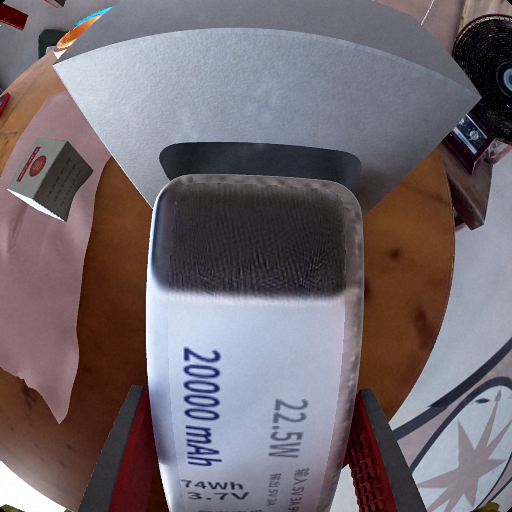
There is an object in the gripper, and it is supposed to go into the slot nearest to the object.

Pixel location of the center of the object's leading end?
[259, 185]

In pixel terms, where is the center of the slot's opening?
[260, 170]

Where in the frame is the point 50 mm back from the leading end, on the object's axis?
[255, 328]

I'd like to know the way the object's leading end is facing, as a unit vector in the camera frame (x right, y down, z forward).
[0.03, -0.99, 0.12]

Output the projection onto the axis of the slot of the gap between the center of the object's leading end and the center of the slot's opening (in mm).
5 mm

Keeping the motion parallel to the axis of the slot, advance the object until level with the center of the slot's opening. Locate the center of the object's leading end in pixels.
[259, 174]

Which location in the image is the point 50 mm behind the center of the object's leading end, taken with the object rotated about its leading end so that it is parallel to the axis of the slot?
[255, 331]

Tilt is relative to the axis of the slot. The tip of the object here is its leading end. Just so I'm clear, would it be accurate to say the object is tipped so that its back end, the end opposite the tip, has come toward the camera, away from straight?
No

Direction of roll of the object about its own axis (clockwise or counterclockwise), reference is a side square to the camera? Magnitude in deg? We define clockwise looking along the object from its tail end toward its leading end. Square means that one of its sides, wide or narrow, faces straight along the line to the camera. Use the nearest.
Clockwise, 2.5°

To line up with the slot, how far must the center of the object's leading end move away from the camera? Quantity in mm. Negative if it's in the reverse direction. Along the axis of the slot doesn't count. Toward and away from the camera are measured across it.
-3

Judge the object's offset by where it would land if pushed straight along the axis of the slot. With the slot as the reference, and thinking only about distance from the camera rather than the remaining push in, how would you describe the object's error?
Further from the camera than the target

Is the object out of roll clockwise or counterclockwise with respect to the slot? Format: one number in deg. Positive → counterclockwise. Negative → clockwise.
-0.2
